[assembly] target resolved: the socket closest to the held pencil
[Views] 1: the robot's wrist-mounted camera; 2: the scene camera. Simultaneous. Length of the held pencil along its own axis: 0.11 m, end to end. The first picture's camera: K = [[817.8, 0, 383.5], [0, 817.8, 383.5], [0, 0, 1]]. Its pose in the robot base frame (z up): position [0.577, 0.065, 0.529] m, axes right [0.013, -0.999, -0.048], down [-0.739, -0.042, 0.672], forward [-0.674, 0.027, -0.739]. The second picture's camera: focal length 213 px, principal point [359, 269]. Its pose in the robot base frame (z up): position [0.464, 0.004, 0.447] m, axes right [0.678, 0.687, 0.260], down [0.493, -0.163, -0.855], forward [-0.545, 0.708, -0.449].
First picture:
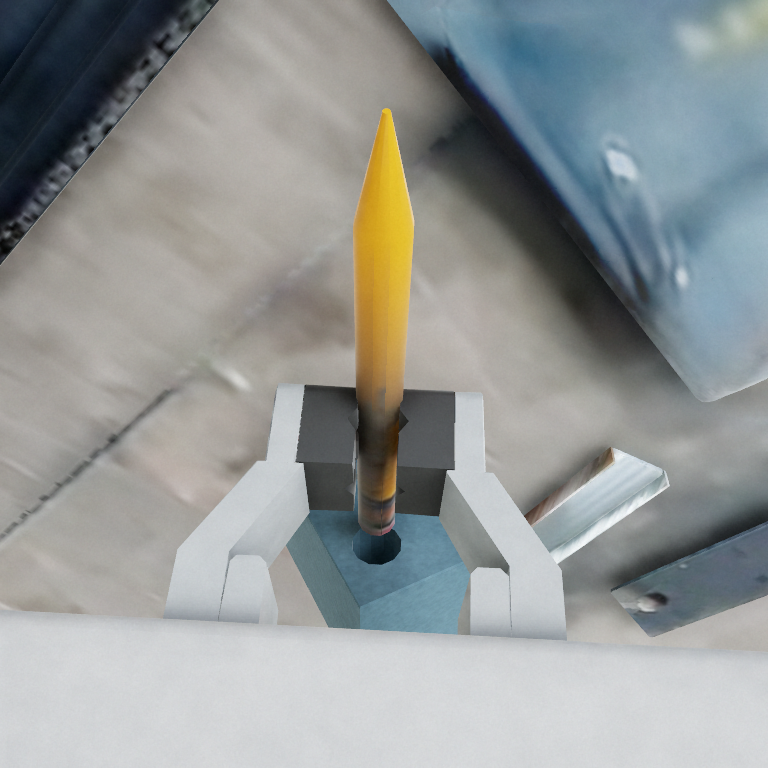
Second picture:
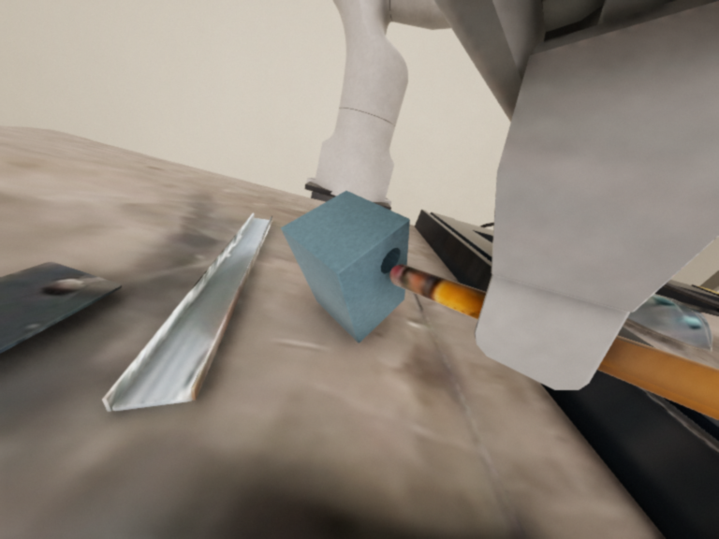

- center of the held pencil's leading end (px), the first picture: [376, 522]
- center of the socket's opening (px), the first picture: [376, 544]
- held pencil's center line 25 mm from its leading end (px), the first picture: [377, 468]
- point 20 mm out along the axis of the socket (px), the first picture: [377, 485]
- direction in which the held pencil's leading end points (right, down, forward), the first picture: [-0.02, 0.57, 0.82]
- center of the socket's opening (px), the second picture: [390, 261]
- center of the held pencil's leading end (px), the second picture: [394, 272]
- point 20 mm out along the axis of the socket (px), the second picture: [436, 289]
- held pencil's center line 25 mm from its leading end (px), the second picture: [460, 297]
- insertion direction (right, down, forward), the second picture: [-0.68, -0.49, 0.55]
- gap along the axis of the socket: 3.1 mm
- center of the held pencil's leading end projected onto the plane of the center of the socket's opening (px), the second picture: [388, 268]
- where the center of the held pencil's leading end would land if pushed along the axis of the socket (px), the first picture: [376, 531]

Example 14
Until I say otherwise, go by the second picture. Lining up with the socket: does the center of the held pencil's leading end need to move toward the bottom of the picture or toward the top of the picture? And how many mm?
3.1 mm up

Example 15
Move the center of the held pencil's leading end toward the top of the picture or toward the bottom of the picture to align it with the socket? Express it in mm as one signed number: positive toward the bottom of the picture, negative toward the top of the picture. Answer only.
-3.1

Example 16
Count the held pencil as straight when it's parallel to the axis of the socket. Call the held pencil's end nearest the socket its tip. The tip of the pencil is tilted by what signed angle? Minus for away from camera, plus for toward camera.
-6.5°

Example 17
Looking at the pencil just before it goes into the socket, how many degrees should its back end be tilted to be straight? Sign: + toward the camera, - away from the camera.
-6.5°

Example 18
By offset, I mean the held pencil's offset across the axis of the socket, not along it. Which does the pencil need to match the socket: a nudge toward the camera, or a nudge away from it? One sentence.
It needs a nudge toward the camera.

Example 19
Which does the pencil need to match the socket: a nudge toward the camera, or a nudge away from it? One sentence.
It needs a nudge toward the camera.

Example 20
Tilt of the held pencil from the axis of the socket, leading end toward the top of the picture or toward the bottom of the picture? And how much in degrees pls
11.0° down

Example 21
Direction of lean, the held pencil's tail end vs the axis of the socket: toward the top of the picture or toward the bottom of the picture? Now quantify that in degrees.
11.0° up

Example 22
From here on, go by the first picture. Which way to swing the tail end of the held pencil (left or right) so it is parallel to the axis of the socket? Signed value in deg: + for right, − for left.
-0.3
